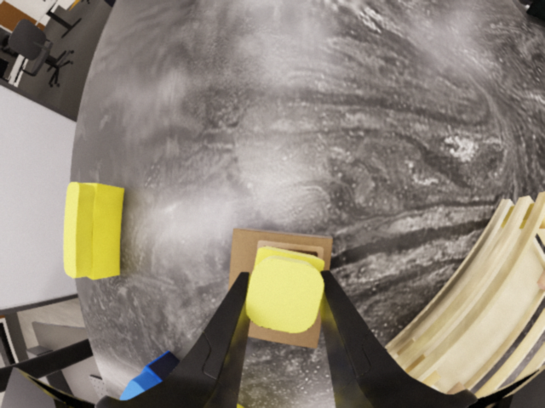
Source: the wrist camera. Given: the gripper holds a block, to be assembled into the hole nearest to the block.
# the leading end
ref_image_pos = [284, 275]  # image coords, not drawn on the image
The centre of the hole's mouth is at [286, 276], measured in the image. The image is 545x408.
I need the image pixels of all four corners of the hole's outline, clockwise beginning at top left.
[262, 245], [318, 251], [311, 306], [257, 297]
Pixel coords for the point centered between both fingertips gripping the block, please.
[282, 278]
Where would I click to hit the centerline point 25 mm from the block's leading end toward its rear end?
[284, 282]
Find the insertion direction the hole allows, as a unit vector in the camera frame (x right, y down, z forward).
[0.23, 0.08, 0.97]
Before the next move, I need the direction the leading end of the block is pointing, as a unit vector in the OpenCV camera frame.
[0.05, 0.16, 0.99]
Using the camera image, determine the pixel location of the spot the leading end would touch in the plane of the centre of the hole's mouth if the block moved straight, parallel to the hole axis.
[286, 273]
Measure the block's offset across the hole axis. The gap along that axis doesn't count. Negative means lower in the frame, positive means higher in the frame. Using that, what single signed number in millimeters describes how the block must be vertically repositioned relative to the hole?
-2 mm
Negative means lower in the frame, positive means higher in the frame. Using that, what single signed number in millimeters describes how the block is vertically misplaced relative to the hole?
+2 mm
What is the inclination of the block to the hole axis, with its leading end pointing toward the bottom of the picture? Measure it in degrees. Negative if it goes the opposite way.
4
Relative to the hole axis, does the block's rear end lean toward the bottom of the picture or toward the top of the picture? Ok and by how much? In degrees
4 deg up
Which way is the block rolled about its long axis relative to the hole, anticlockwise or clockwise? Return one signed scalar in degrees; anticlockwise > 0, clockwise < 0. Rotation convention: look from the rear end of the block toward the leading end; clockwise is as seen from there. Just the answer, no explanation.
-6
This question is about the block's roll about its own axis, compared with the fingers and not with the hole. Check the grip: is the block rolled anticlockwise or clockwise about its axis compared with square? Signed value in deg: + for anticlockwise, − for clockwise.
-13
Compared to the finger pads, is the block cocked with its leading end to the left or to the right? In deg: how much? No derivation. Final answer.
1 deg right
